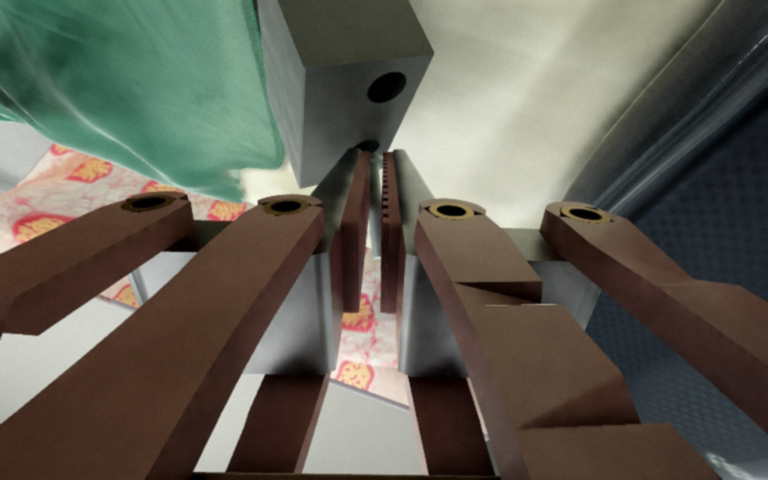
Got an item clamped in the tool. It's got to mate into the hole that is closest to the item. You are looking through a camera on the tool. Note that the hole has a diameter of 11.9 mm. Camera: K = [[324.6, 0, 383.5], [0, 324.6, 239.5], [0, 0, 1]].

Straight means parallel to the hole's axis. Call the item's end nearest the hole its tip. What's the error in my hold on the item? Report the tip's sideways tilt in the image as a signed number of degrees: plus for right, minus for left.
14.6°
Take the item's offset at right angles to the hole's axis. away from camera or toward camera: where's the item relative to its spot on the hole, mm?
toward camera, 2 mm
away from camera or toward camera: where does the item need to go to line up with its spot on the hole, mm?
away from camera, 2 mm
